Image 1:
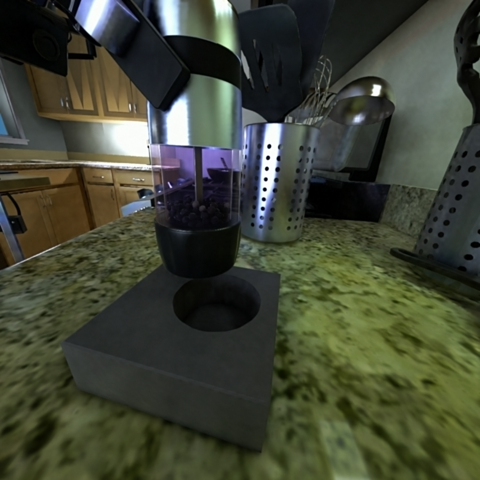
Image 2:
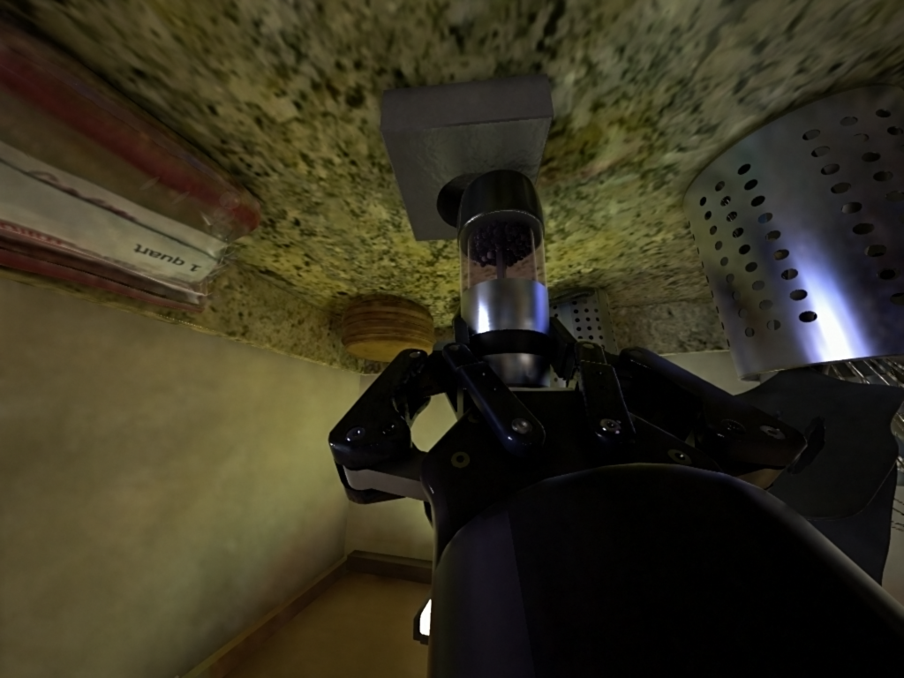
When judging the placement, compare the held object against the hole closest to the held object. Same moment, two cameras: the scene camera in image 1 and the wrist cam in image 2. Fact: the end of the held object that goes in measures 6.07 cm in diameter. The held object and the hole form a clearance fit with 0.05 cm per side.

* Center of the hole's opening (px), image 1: (217, 297)
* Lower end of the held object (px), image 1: (200, 260)
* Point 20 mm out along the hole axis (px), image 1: (218, 273)
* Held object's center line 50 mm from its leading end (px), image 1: (198, 196)
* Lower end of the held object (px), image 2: (497, 200)
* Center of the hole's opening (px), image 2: (473, 205)
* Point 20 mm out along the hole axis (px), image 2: (474, 225)
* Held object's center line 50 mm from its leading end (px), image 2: (500, 259)
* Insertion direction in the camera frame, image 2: [-0.01, -0.96, 0.29]
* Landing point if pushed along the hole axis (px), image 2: (496, 182)
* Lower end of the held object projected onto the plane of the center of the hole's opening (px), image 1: (201, 278)
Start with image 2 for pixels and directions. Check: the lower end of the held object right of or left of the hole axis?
Right
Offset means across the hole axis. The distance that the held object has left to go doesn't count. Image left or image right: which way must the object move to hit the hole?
Image left
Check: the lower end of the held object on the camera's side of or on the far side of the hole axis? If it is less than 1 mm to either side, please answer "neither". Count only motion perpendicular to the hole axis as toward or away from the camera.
Camera's side
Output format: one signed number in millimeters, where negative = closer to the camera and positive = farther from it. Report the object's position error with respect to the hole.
-19.1
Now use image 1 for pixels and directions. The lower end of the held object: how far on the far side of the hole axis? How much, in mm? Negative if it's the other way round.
24.0
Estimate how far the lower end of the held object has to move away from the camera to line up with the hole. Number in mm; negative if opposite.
-24.0
